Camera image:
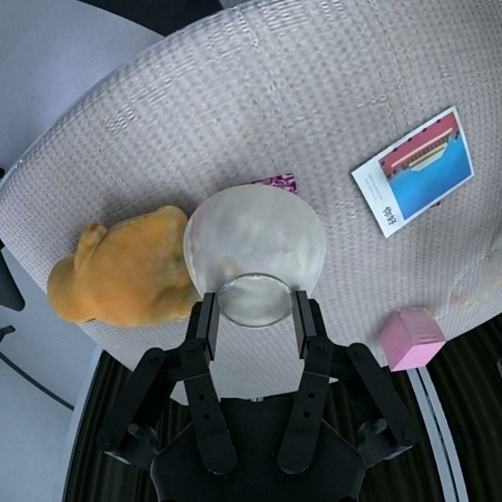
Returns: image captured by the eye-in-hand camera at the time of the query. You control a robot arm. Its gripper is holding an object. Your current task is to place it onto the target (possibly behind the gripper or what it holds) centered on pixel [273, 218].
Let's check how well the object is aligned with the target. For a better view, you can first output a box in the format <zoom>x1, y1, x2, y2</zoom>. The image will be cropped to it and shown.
<zoom>120, 130, 380, 390</zoom>
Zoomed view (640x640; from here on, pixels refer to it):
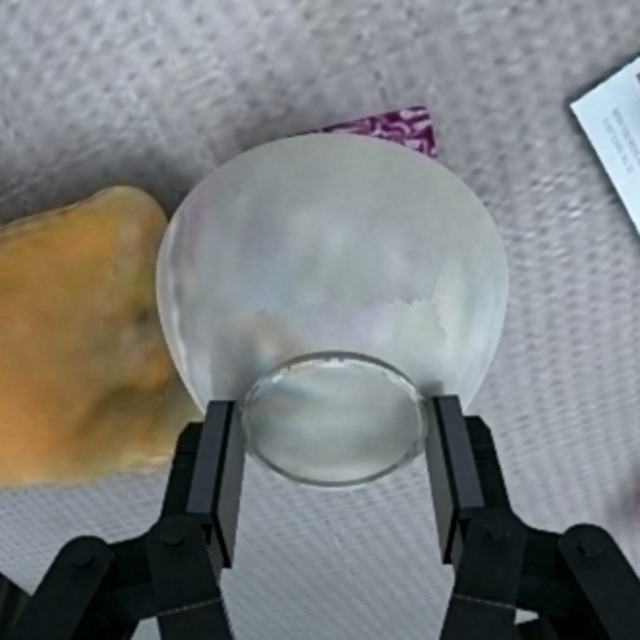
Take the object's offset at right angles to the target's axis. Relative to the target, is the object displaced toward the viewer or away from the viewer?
Toward the viewer
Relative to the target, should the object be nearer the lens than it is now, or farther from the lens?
Farther
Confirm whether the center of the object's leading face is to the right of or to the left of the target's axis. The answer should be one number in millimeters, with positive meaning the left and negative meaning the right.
+18.6
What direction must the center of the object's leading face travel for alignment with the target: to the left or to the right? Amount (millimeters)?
18.6 mm right
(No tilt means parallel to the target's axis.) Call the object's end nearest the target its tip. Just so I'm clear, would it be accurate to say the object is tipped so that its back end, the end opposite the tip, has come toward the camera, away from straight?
Yes
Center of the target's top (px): (377, 217)
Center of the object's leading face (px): (332, 299)
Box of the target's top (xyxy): [278, 103, 461, 314]
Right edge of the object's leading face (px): (507, 286)
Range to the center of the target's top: 26.6 cm
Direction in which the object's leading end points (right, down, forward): [0.00, -0.56, 0.83]
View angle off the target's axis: 29 deg
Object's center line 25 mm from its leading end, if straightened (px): (332, 348)
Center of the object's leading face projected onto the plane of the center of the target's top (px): (331, 210)
